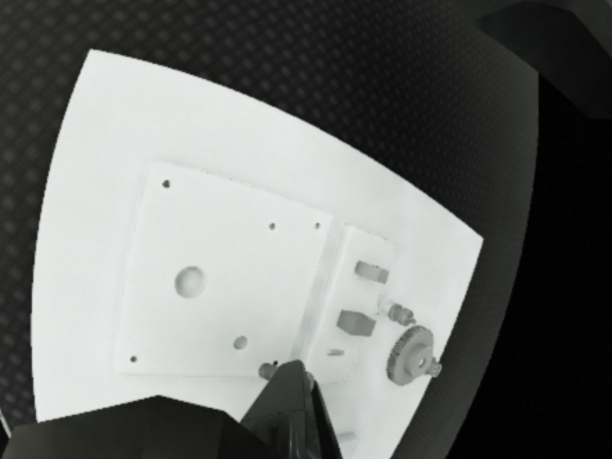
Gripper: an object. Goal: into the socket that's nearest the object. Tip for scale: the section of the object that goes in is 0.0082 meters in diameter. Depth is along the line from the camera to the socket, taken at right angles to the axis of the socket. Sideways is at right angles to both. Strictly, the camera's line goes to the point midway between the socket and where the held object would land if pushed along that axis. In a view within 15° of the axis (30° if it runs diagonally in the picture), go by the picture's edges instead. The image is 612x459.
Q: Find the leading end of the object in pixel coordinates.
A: [264, 370]
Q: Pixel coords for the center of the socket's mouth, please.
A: [240, 343]
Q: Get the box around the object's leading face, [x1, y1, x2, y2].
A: [258, 362, 270, 378]
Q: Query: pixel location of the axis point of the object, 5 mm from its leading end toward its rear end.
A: [271, 372]
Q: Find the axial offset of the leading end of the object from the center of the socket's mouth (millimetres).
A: 31.7
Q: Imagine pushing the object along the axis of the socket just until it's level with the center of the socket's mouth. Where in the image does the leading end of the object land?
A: [239, 343]
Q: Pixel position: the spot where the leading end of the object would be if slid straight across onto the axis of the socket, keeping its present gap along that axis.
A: [265, 369]
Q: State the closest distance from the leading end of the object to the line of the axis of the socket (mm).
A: 0.9
